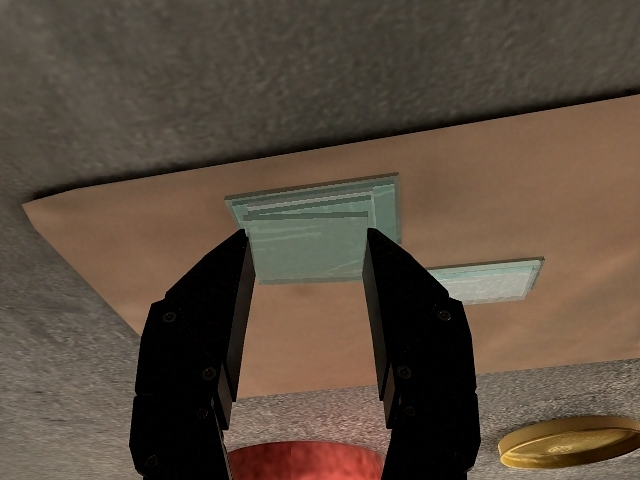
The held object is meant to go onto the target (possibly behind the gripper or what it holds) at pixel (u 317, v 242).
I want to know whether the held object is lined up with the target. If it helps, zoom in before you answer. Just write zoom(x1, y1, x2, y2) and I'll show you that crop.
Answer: zoom(140, 70, 420, 350)
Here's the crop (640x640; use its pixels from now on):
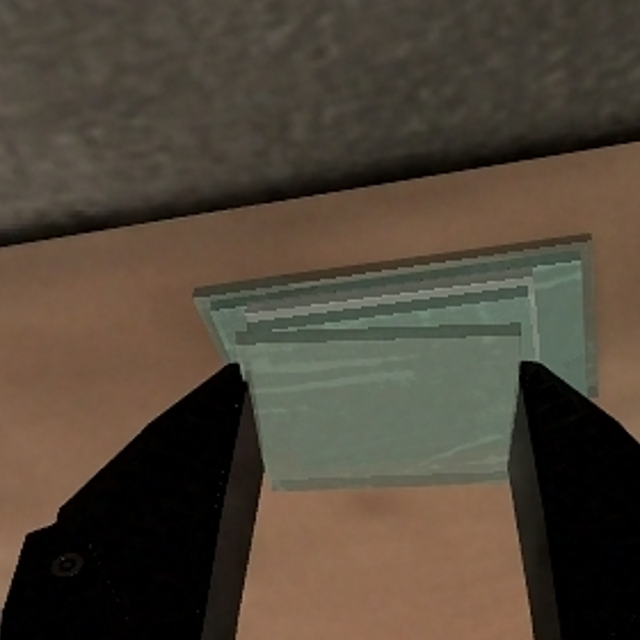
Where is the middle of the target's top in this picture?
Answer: [404, 393]
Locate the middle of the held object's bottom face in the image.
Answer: [384, 408]
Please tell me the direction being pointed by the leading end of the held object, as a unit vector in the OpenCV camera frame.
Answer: [-0.01, -0.75, 0.66]
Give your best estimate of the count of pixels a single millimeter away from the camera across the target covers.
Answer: 3.2
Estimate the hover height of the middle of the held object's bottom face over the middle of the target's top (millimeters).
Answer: 8 mm
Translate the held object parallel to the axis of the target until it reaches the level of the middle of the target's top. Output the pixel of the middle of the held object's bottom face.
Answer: [384, 376]
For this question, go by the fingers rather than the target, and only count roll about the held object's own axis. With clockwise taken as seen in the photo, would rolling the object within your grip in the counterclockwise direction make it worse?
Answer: Yes
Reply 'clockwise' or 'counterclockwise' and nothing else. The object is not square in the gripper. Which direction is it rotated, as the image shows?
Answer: counterclockwise
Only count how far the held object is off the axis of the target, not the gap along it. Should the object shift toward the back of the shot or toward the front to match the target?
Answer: Toward the back
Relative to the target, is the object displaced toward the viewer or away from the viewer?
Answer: Toward the viewer
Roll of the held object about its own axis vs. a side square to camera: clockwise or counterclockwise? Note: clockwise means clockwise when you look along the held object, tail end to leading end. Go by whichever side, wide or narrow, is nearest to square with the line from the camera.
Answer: Counterclockwise
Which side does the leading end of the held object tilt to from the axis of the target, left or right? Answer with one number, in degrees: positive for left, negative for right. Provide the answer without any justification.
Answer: 0
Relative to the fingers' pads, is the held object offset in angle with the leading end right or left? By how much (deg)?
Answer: Can't tell exactly from this view: probably between 27° left and 4° right. I'd look again from closer, or from another side.
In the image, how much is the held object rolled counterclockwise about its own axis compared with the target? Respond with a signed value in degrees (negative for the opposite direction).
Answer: -7
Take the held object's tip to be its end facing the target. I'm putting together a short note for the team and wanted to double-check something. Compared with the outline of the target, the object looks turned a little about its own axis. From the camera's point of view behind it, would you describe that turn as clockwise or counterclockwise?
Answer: Clockwise
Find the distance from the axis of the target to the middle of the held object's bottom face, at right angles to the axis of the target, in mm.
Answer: 6 mm
